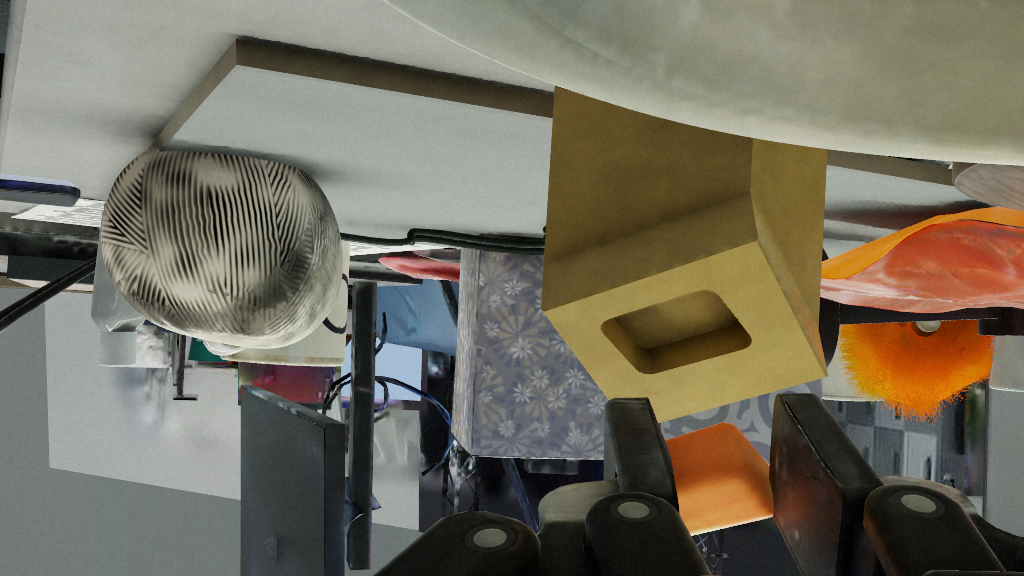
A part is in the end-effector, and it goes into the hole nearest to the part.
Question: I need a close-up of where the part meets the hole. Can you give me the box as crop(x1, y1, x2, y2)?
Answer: crop(490, 250, 810, 570)
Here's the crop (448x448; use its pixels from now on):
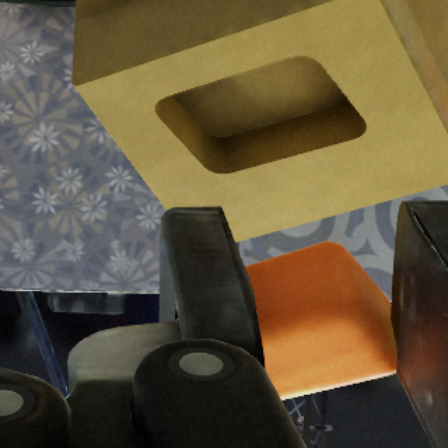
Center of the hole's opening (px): (260, 118)
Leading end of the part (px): (290, 288)
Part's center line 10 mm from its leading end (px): (296, 351)
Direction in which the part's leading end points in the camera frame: [0.06, -0.67, 0.74]
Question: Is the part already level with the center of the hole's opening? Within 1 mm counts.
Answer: No
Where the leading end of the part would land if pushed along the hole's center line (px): (276, 117)
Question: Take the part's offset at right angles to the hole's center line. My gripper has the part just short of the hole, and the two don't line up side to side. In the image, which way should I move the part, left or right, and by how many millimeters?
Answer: Left, 2.2 mm
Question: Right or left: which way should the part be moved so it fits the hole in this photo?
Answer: left
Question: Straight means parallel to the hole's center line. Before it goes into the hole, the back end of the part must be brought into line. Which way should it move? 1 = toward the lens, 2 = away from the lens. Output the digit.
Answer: 2
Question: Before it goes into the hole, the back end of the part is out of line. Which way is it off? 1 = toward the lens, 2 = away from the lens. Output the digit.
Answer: 1
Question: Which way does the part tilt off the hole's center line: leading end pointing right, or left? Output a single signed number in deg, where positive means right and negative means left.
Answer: -0.5
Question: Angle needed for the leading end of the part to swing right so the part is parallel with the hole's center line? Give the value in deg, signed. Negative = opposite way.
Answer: 0.5
